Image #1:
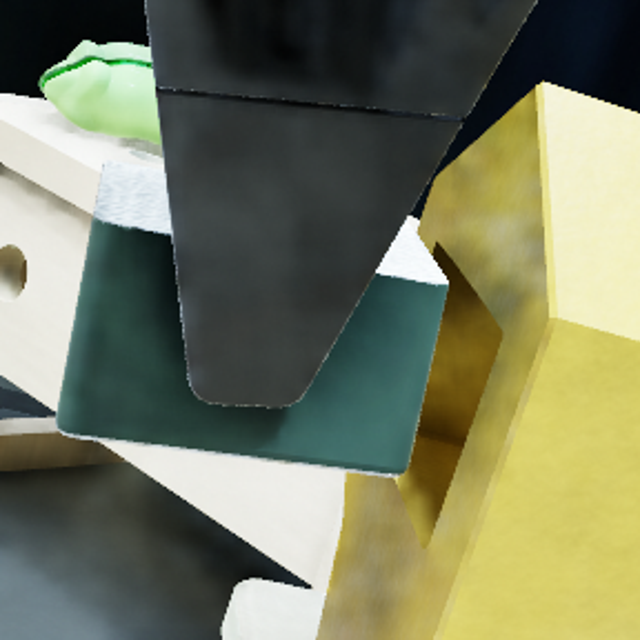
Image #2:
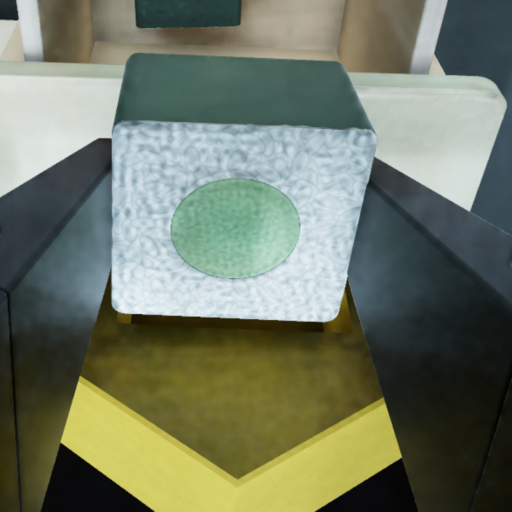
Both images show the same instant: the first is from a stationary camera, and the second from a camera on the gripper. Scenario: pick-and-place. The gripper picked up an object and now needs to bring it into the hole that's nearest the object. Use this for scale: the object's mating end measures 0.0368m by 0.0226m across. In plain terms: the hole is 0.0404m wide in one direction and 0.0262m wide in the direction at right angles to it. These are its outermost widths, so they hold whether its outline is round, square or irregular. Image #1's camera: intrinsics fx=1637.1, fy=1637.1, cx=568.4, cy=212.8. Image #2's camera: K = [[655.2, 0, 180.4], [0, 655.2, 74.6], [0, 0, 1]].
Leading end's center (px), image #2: (222, 271)
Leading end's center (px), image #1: (409, 338)
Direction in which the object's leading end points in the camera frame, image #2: [-0.04, 0.89, 0.45]
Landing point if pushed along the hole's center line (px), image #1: (449, 349)

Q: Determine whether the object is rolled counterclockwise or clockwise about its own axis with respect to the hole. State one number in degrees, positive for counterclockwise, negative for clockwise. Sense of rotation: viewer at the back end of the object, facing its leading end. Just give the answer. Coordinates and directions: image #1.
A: +2
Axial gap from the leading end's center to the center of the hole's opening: 4.9 mm
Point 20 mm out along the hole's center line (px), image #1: (268, 339)

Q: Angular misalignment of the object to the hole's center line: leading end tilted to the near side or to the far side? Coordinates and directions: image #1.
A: Near side

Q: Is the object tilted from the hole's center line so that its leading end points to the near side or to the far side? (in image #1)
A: Near side
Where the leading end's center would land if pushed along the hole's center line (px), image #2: (220, 289)
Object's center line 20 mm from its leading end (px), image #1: (236, 310)
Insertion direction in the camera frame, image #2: [-0.01, 0.83, 0.55]
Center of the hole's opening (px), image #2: (232, 267)

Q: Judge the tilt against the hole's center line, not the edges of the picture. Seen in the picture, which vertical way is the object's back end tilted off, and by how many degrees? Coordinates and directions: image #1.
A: Down, 6°

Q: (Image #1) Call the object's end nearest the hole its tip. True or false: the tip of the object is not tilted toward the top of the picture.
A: False

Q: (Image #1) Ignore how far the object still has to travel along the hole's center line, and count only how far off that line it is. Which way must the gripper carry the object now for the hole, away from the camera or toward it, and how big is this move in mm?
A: Away from the camera, 3.5 mm.

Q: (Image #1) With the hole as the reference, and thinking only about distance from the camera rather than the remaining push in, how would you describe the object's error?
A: Closer to the camera than the target
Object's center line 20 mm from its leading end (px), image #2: (230, 178)
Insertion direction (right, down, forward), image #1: [0.91, 0.28, 0.31]
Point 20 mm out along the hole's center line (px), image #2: (239, 188)

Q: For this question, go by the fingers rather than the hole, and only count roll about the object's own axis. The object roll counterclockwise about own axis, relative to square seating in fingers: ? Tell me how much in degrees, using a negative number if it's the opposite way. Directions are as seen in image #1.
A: +1
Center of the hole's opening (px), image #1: (431, 382)
